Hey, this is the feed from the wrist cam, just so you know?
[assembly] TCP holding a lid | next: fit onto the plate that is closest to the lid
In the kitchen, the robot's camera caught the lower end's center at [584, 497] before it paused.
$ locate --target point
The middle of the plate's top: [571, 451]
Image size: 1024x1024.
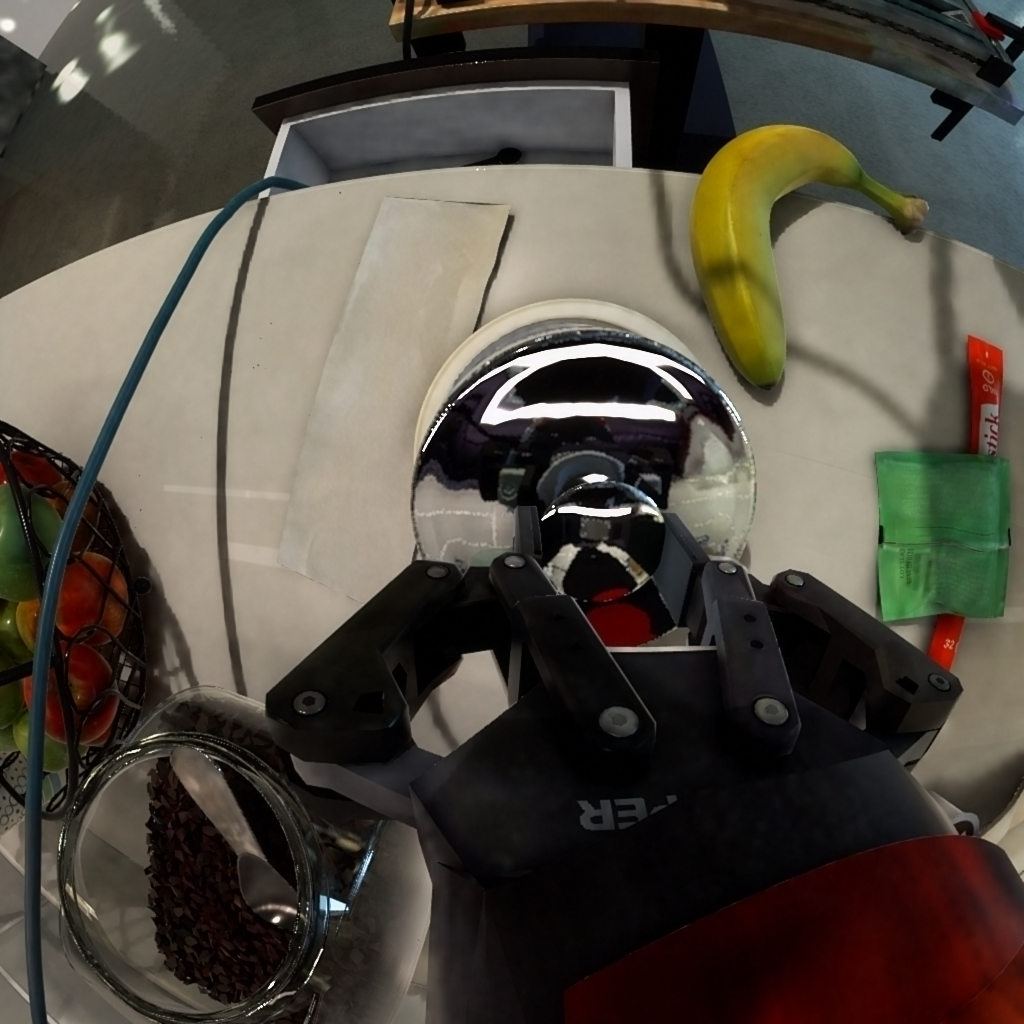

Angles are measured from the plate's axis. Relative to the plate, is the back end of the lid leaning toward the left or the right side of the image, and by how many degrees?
Toward the right side, 8 degrees

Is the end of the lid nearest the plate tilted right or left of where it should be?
left

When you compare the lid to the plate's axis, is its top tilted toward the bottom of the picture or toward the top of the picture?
down

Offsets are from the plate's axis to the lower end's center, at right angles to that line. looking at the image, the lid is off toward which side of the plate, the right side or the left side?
the right side

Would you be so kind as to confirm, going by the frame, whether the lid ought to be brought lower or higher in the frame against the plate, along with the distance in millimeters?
Higher, 21.0 mm

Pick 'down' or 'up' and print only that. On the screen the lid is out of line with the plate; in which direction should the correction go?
up
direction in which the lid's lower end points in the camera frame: [0.01, -0.39, 0.92]
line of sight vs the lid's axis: 22°

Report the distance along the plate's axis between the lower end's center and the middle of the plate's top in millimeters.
Unclear when looking along the axis: probably 31 to 55 mm. A look from the side would settle it.
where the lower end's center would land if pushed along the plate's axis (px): [585, 497]
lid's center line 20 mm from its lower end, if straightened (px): [584, 497]
